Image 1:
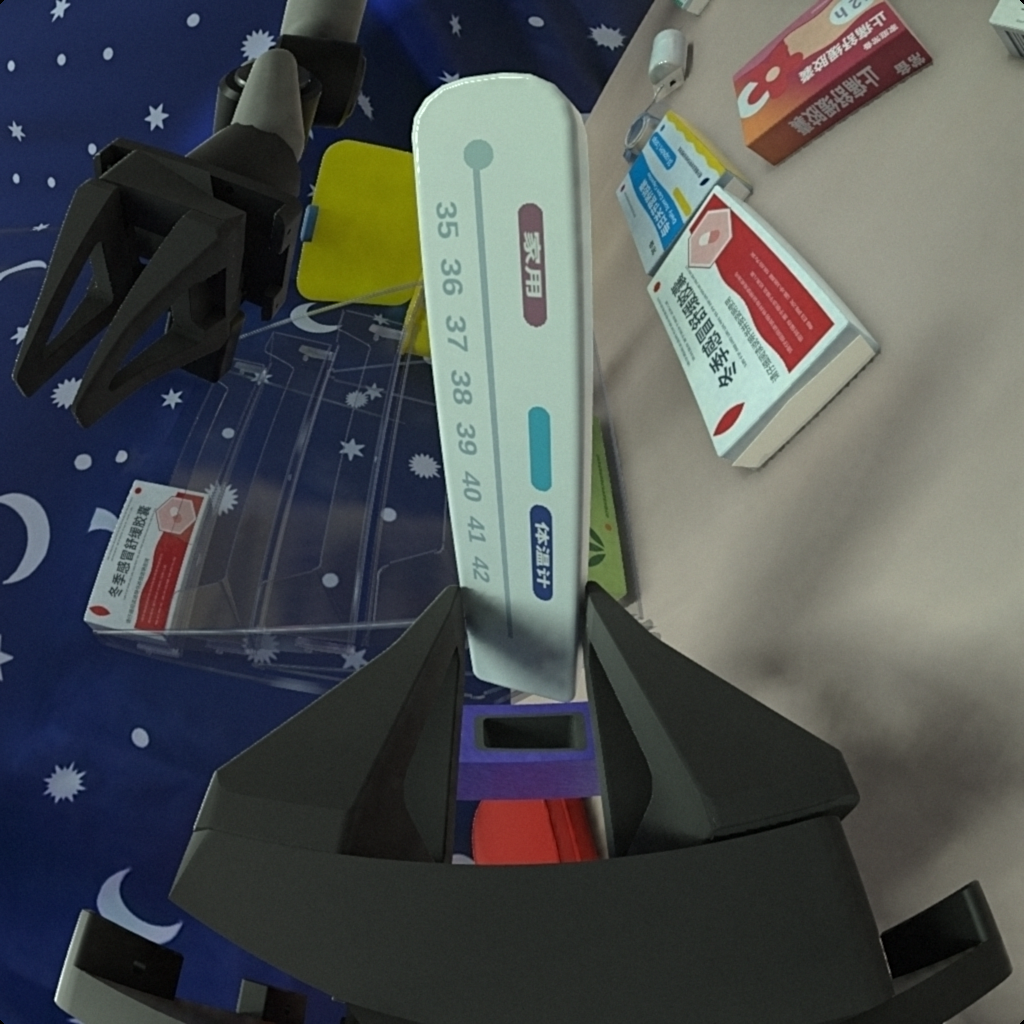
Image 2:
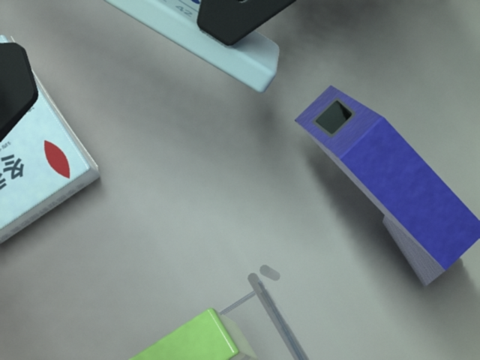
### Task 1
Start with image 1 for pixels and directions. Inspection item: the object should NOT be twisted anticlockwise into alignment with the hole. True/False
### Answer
False
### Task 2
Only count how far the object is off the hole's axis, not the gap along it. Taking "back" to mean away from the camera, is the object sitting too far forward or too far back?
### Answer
too far back
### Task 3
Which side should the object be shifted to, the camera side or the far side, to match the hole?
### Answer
The camera side, 4.7 mm.
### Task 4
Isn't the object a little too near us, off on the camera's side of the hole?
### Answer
No
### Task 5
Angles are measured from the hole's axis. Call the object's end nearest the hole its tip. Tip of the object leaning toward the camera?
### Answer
Yes
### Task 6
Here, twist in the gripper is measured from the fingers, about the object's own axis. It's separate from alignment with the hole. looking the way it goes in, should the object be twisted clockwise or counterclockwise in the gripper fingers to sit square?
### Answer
counterclockwise
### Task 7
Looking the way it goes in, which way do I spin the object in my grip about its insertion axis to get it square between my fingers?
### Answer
Counterclockwise
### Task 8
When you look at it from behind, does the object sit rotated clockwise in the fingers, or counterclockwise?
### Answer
clockwise
